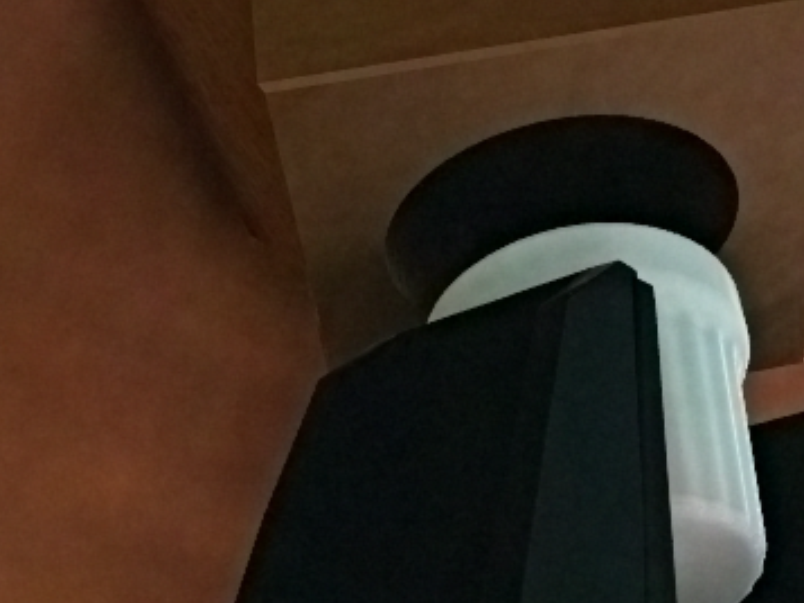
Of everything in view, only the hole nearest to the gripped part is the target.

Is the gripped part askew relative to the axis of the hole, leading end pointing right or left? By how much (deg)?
right, 2°
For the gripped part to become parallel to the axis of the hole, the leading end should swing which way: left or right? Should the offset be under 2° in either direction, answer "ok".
ok
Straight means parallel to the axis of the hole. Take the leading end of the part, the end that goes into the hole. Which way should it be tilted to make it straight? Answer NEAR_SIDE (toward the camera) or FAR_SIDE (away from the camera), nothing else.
NEAR_SIDE
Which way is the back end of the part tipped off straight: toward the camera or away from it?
The back end is tipped toward the camera.
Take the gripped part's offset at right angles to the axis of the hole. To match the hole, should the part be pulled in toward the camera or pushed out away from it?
Pulled in
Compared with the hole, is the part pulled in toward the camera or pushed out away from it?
Pushed out
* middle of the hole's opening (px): [564, 231]
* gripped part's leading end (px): [581, 321]
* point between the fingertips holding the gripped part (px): [634, 417]
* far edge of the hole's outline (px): [584, 327]
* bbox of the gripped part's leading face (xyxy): [421, 216, 735, 415]
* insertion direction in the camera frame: [-0.20, -0.70, 0.69]
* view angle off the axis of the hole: 55°
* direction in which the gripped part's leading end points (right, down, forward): [-0.17, -0.65, 0.74]
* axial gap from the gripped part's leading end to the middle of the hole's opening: 4.6 mm
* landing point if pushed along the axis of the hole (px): [571, 274]
